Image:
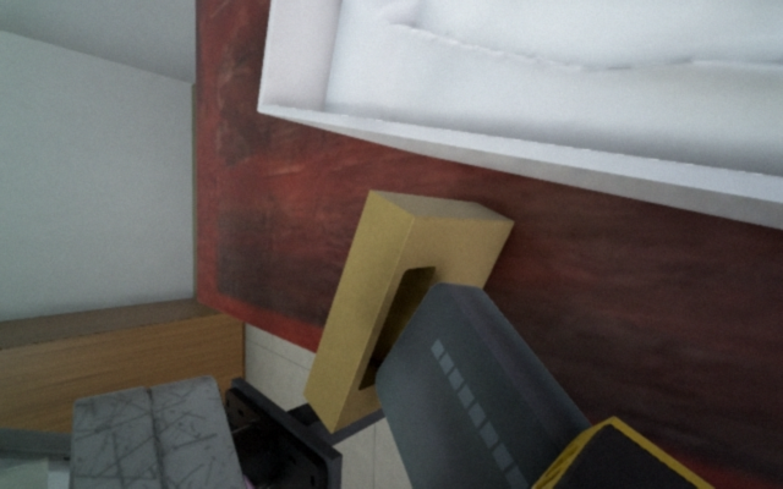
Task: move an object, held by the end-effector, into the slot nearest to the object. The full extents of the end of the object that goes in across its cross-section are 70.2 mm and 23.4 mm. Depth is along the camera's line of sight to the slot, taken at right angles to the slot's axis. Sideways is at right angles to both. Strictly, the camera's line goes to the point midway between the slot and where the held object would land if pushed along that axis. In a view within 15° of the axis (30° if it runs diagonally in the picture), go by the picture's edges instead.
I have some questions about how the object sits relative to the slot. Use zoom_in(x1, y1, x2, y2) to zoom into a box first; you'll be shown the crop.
zoom_in(270, 79, 680, 489)
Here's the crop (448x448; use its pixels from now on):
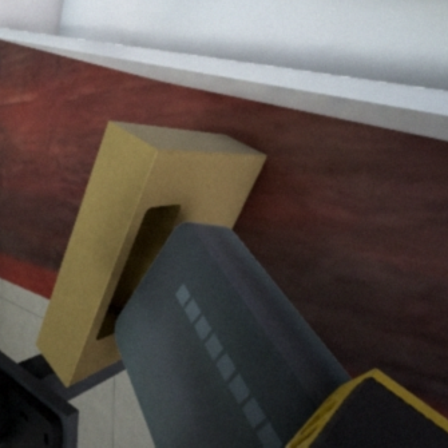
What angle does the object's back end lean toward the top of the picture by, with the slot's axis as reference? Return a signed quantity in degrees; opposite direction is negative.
-18
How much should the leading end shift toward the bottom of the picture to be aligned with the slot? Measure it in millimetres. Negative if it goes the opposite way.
6.8
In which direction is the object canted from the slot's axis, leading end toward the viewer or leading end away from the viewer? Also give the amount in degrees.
Away, 9°
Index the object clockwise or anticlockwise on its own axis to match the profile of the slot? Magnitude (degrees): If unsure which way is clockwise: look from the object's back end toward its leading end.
Anticlockwise, 1°
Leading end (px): [163, 275]
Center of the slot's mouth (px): [137, 273]
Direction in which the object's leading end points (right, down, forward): [-0.36, -0.59, 0.72]
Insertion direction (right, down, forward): [-0.66, -0.46, 0.59]
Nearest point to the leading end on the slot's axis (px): [154, 288]
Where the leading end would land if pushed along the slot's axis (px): [146, 261]
